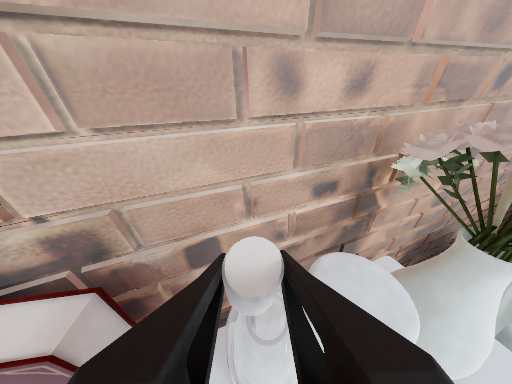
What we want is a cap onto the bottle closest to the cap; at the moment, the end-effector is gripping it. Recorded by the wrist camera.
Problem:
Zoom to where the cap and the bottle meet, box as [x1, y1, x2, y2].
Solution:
[190, 220, 310, 340]
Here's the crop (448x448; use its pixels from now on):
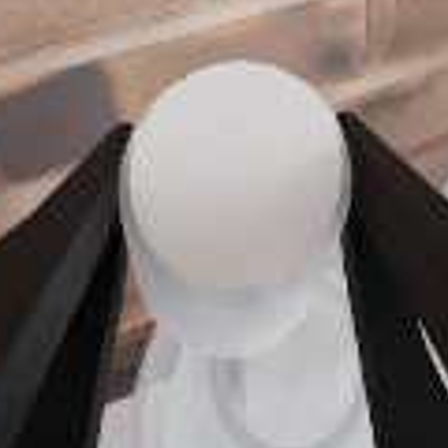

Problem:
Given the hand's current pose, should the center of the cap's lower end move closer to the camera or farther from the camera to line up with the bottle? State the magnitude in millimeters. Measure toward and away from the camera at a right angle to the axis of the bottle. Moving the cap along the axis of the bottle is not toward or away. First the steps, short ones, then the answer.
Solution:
Lower end at (233, 230), bottle at (288, 294)
Gap along the axis ≈ 23.6 mm
Pushed straight on, it lands at (238, 295)
Its miss has a component of 1.8 px farther from the camera
Scale that way ≈ 5.35 px/mm
Offset = 1.8 / 5.35 = 0.3 mm
Answer: 0.3 mm closer

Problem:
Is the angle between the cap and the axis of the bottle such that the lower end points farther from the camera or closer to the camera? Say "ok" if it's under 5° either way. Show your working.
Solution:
Lower end at (233, 230)
20 mm back along its center line: (235, 186)
If it were straight, that would be at (226, 163)
The difference has a component of 21.9 px closer to the camera
At about 5.6 px/mm, that's 21.9 / 5.6 = 3.9 mm
Its tail end leans asin(3.9 / 20) = 11° that way, so its lower end points farther from the camera
Answer: Farther
